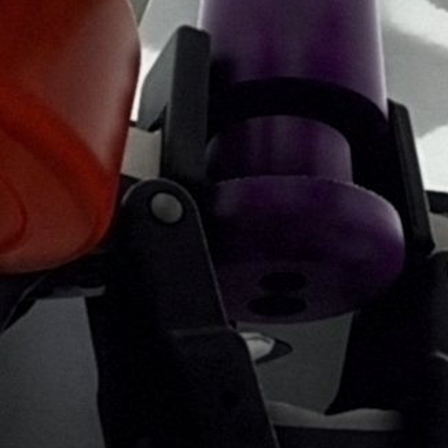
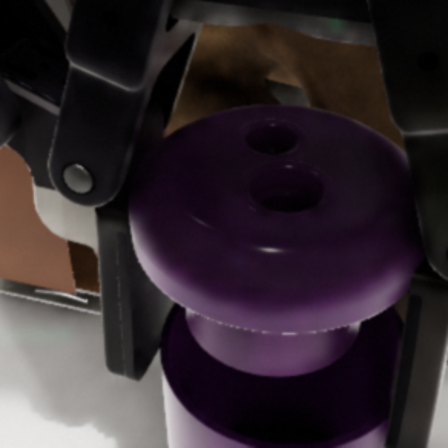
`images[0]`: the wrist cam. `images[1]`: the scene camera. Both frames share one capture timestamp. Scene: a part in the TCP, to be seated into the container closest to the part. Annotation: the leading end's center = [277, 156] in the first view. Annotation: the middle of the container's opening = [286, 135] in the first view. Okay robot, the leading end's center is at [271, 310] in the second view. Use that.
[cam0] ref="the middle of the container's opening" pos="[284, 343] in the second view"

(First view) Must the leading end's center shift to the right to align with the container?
yes
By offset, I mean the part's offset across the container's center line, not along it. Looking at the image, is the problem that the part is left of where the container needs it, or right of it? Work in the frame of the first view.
It's left of it.
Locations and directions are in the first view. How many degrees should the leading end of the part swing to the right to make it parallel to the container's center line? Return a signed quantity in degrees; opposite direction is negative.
2
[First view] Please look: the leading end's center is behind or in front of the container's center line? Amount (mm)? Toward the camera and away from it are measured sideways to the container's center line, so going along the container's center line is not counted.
in front, 2.3 mm
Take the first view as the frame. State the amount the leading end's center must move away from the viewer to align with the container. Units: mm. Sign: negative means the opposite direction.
2.3
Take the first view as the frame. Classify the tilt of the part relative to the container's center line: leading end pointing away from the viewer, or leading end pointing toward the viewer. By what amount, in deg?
away, 3°
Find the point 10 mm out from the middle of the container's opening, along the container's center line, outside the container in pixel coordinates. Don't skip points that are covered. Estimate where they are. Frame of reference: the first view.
[285, 178]
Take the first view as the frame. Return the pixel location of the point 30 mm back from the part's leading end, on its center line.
[279, 296]
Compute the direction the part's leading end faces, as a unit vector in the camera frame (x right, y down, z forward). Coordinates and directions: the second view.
[0.05, 0.81, 0.59]
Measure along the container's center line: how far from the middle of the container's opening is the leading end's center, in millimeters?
6.3 mm
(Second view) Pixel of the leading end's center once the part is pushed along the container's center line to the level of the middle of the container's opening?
[271, 335]
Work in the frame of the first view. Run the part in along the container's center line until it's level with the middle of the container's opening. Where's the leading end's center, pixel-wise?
[278, 130]
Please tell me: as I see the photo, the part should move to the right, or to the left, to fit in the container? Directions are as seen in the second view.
To the right
